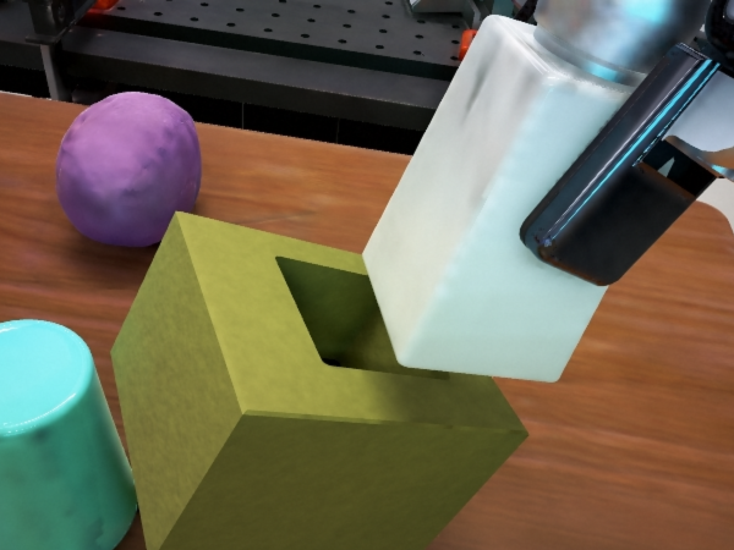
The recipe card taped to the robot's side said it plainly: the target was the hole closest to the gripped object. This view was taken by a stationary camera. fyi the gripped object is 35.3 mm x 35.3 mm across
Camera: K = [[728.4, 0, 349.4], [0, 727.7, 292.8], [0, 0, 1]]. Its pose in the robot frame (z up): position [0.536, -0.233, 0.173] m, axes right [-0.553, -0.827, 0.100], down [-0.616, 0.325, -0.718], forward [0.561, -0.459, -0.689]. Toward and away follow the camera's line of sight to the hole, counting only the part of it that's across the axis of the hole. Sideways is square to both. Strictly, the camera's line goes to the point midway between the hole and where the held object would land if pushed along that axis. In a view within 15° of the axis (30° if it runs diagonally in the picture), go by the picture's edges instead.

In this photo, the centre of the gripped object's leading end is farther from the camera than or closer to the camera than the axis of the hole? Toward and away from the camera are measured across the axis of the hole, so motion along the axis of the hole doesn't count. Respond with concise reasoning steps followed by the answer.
Leading end at (454, 317), hole at (362, 317)
Gap along the axis ≈ 17.8 mm
Pushed straight in, it lands at (409, 375)
Its miss has a component of 20.1 px closer to the camera
Scale that way ≈ 2.19 px/mm
Offset = 20.1 / 2.19 = 9.2 mm
Answer: closer
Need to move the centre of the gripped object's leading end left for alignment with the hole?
yes
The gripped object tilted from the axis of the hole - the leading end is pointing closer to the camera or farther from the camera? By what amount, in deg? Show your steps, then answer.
If it were straight, the gripped object would be seen about 65° from end-on
It's seen about 57° from end-on
Its back end leans 65 - 57 = 8° closer to the camera, so its leading end points farther from the camera
Answer: 8° farther
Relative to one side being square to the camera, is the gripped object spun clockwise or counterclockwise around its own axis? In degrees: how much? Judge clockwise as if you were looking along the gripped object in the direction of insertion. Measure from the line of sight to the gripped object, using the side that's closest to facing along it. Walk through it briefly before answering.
Across its leading end, its midline runs from (376, 306) to (525, 326)
Square to the camera, that would run from (379, 278) to (531, 357)
So it's rolled about 34° counterclockwise
Answer: 34° counterclockwise
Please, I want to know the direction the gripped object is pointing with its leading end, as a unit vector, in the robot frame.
[0.02, 0.25, -0.97]
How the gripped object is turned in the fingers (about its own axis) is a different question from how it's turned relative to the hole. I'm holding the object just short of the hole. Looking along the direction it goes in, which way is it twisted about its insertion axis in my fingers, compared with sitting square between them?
Clockwise
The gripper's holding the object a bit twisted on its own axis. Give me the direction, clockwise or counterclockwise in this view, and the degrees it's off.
Clockwise, 9°
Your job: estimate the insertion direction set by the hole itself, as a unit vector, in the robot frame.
[0.07, 0.42, -0.90]
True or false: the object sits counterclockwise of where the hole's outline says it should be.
False.
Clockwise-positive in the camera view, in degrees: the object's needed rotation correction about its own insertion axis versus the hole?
-11°
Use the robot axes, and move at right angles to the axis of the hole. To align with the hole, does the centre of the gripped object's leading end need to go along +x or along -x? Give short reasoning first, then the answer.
Move right ≈ -16.4 mm, along [-0.85, -0.45, -0.28]
Move farther from the camera ≈ 9.2 mm, along [0.52, -0.79, -0.33]
x: -16.4 × -0.85 + 9.2 × 0.52 = 18.7 mm
Answer: +x
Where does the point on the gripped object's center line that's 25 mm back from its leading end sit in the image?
(505, 218)
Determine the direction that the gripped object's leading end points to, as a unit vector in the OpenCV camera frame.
[-0.31, 0.76, 0.56]
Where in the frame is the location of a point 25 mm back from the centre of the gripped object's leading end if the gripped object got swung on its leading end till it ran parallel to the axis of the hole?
(525, 222)
